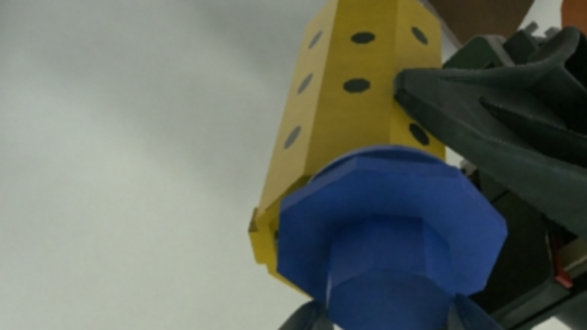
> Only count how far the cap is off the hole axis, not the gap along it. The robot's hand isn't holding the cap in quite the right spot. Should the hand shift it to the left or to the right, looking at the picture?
It should shift it to the left.

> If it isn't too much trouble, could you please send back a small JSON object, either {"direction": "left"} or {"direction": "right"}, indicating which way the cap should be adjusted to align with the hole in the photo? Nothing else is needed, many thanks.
{"direction": "left"}

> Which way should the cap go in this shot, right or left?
It should go left.

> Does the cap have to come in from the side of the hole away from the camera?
No

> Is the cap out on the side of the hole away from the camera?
No

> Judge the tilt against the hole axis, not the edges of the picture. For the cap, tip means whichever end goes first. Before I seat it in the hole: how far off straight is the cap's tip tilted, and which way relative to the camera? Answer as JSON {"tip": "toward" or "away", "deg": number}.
{"tip": "toward", "deg": 5}

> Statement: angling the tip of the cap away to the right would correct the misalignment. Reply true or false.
true
